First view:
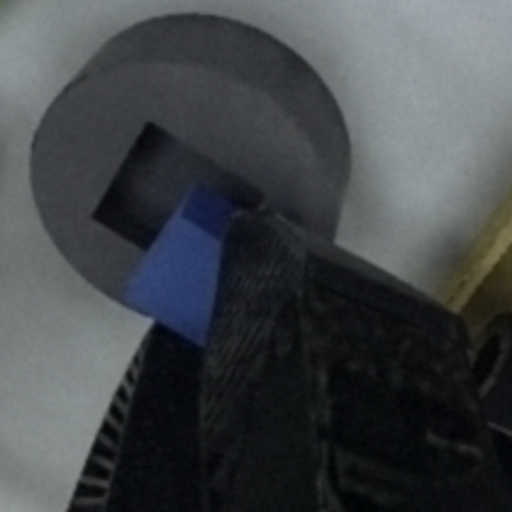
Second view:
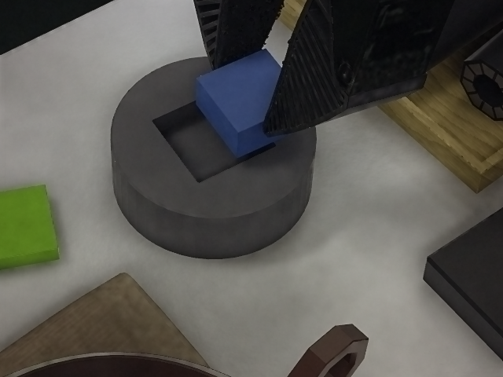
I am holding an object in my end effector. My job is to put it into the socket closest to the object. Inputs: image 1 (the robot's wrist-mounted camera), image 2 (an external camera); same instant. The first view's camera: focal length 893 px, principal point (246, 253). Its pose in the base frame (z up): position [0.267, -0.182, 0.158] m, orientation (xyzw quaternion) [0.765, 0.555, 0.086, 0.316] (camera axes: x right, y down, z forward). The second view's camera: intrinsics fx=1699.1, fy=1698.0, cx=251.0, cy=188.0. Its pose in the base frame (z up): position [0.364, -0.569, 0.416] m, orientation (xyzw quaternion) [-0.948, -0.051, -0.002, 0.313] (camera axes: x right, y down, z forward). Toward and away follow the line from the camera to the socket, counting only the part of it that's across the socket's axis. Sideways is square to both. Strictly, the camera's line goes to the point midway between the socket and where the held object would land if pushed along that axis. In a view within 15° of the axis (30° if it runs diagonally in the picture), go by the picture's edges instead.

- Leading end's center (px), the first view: (220, 255)
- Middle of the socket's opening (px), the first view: (178, 208)
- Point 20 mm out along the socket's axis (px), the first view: (146, 270)
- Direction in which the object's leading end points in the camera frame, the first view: [0.20, -0.57, 0.80]
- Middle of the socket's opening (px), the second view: (213, 133)
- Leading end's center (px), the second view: (250, 115)
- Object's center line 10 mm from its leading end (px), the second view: (251, 93)
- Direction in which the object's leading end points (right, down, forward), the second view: [-0.03, 0.61, 0.79]
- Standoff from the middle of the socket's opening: 3.2 mm
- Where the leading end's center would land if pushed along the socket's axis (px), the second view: (250, 122)
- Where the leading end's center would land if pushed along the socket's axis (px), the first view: (224, 246)

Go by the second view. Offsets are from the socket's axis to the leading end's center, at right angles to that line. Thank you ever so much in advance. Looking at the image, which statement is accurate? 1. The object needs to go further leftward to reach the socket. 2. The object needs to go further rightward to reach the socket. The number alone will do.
1

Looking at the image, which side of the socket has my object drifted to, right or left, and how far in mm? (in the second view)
Right, 10.8 mm

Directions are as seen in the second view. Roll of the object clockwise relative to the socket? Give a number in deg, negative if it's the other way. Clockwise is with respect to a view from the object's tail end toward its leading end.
1

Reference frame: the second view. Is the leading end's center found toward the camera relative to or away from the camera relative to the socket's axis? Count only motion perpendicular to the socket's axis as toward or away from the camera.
Away

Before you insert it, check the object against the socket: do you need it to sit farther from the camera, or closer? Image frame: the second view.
Closer

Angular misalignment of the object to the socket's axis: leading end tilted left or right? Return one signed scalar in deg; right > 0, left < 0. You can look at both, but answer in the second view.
0

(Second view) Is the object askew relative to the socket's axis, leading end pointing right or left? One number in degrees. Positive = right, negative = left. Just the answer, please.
0
